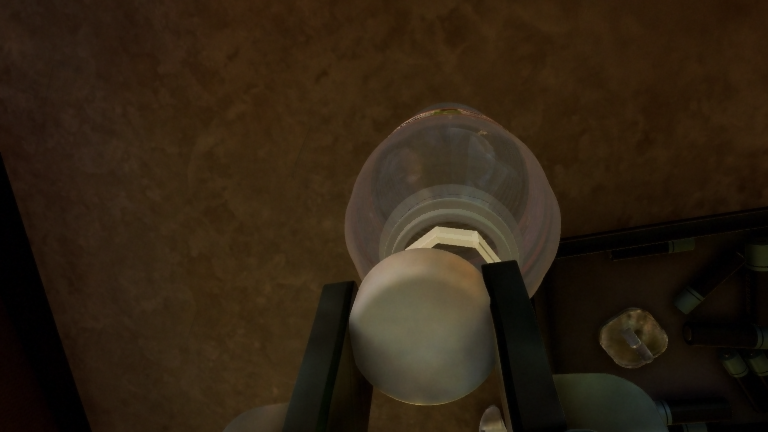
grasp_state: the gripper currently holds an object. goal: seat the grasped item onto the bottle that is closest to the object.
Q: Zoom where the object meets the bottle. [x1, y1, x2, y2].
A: [280, 192, 520, 432]
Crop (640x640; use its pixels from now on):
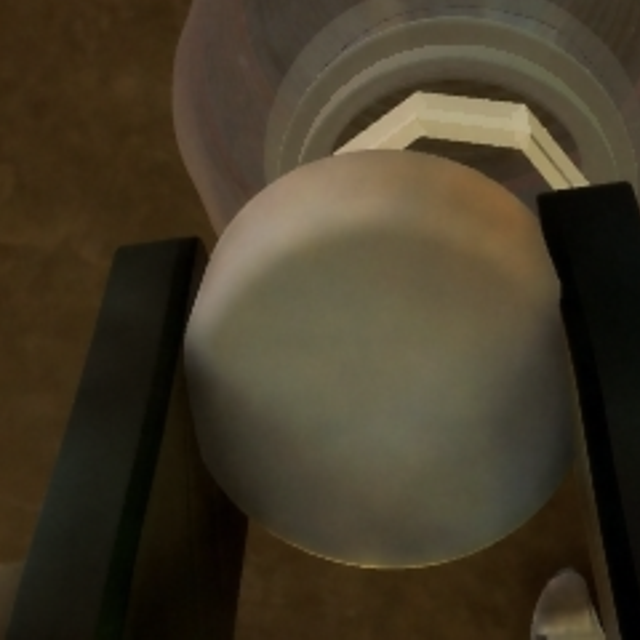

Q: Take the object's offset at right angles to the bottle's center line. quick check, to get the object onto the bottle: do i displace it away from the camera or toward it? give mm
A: toward the camera, 3 mm

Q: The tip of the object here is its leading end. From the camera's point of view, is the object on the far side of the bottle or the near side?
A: The far side

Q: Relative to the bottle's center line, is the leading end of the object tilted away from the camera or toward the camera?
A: away
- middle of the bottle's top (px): (454, 253)
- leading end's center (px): (385, 327)
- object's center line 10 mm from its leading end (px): (382, 393)
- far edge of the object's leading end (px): (381, 495)
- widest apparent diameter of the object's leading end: 380 px
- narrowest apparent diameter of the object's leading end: 345 px
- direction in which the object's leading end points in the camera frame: [0.10, -0.24, 0.96]
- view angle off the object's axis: 26°
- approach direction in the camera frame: [0.12, -0.27, 0.96]
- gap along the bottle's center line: 7 mm
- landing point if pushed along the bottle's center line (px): (389, 284)
